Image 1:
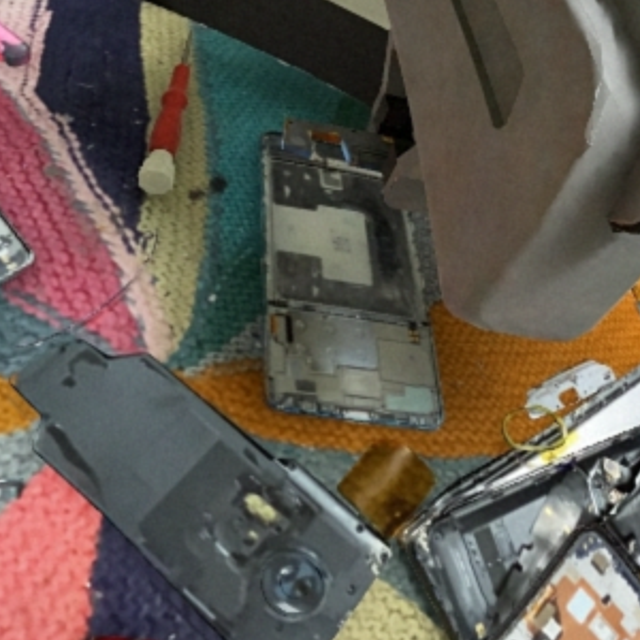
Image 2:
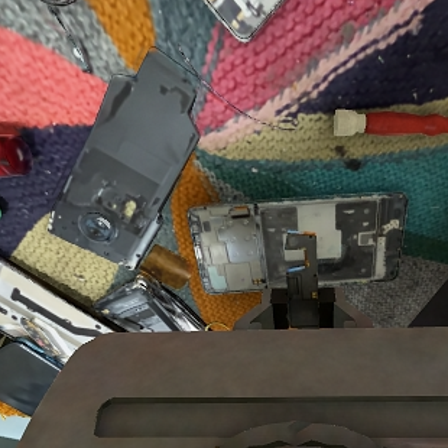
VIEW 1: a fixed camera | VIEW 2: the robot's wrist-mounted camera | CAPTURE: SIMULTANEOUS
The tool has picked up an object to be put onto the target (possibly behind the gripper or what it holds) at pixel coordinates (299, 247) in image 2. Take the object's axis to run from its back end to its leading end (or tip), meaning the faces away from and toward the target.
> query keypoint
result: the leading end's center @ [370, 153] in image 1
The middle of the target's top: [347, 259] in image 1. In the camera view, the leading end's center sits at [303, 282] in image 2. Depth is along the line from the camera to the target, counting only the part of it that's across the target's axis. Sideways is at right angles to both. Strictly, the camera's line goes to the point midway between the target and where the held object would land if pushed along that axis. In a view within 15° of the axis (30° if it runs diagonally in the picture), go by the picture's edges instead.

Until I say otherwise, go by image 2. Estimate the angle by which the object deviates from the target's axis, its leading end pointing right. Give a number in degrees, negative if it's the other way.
3
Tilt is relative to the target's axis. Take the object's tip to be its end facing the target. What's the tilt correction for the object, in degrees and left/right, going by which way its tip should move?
3° left
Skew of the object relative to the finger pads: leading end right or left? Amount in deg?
Unclear from this view: somewhere between 15° left and 48° right. A closer look or another angle would help.
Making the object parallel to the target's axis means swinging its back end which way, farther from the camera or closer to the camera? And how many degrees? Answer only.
1° farther
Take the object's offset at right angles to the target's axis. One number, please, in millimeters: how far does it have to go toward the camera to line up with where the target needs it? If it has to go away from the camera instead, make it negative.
-13 mm
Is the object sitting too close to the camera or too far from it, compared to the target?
Too close
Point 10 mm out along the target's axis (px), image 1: [355, 245]
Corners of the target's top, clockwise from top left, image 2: [184, 205], [410, 191], [398, 283], [204, 295]
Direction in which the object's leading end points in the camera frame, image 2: [0.03, -0.52, 0.86]
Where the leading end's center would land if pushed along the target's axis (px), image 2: [297, 232]
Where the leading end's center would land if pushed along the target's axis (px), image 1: [319, 256]
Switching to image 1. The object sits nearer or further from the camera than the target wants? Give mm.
Nearer, 6 mm.
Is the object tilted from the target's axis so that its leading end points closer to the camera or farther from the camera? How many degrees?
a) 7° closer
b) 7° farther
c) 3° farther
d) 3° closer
c
